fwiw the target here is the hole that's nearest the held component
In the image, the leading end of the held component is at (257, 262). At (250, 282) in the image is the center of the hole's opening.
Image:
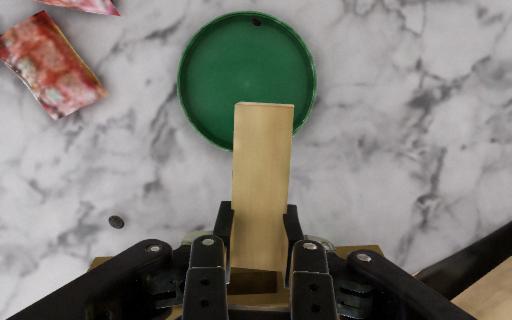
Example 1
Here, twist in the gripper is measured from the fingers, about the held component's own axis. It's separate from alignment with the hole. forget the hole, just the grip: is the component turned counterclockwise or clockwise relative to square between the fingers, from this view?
clockwise
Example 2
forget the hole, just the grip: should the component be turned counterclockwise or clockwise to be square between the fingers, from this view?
counterclockwise
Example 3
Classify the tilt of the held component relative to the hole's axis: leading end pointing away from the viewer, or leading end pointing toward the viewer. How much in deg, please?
9.3 deg toward
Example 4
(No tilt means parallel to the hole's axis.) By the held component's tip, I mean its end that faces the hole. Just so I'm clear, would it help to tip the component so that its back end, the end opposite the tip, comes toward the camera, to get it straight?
Yes
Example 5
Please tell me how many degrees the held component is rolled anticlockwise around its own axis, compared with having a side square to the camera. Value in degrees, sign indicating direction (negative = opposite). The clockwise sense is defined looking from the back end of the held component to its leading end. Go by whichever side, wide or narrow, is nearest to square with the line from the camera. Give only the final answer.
-4.2
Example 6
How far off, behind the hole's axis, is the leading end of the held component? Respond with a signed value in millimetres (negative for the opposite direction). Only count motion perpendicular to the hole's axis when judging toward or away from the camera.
2.5
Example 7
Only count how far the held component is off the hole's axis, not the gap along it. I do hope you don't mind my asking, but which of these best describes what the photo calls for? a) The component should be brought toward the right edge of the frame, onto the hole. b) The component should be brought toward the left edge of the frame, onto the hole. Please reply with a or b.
b
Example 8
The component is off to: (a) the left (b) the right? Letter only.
b
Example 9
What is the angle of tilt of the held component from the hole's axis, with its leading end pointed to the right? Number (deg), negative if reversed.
-4.8
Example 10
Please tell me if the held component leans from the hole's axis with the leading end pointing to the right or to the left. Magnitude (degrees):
4.8 deg left
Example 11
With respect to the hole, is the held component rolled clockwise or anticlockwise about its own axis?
clockwise
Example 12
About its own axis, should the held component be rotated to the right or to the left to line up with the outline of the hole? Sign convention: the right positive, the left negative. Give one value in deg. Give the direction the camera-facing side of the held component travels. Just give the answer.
7.5
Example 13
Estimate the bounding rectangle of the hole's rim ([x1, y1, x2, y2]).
[222, 271, 279, 295]
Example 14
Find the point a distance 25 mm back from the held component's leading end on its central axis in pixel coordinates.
(259, 213)
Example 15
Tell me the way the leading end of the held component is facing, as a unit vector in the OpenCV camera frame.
[-0.05, 0.97, 0.22]
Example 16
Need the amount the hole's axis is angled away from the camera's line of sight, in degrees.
49.9
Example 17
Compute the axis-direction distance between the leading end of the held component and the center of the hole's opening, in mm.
10.1
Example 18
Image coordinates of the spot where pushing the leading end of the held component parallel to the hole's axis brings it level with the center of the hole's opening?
(257, 279)
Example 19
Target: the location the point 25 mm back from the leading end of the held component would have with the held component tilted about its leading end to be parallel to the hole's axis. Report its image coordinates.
(255, 217)
